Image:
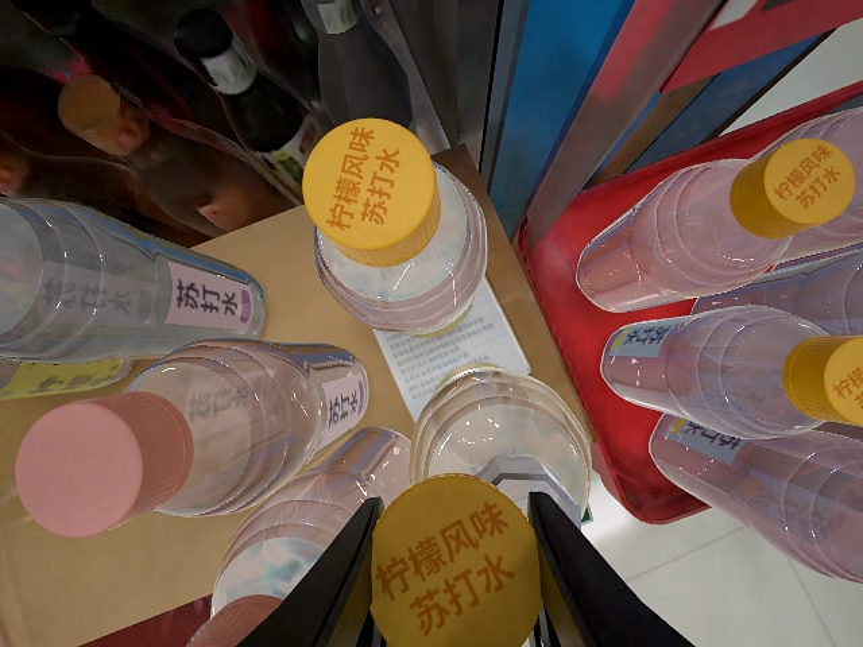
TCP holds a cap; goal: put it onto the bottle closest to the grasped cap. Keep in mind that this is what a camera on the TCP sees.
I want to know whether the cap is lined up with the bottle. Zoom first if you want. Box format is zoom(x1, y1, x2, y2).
zoom(210, 187, 670, 647)
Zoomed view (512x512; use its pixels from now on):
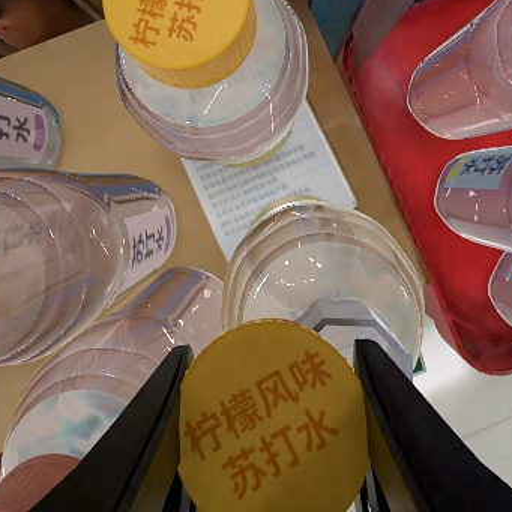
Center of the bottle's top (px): (348, 382)
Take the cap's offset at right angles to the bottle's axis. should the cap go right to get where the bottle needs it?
yes
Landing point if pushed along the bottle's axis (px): (272, 396)
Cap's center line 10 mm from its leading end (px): (271, 417)
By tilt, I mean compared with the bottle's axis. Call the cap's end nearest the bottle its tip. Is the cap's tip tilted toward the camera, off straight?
No.
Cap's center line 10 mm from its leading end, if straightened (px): (271, 436)
